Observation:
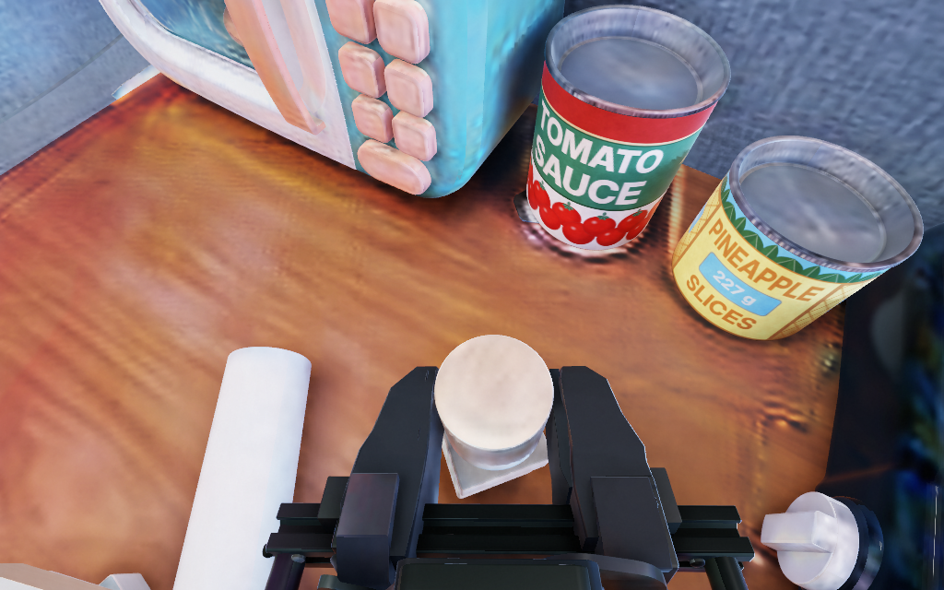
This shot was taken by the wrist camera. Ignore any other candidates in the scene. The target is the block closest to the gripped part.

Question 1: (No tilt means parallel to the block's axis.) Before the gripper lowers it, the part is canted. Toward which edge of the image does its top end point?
Left
